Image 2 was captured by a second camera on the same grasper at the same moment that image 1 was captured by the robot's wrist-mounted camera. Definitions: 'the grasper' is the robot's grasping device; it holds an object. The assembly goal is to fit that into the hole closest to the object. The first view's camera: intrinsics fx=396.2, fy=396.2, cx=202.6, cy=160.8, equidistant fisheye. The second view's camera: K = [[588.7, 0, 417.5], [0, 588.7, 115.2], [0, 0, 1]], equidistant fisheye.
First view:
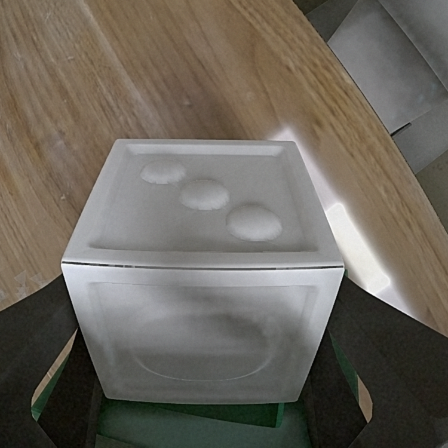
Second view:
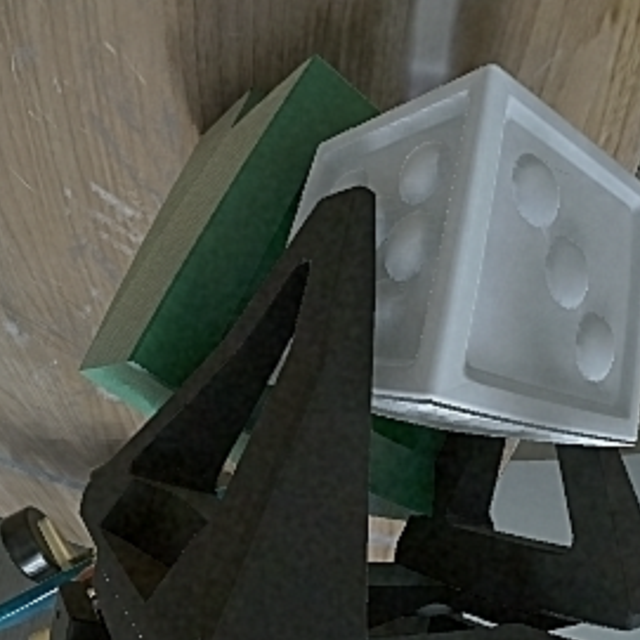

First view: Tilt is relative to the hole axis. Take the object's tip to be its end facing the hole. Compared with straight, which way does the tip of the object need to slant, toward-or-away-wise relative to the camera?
Toward the camera
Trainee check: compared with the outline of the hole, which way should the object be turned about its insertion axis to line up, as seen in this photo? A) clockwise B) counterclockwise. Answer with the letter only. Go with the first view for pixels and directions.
A
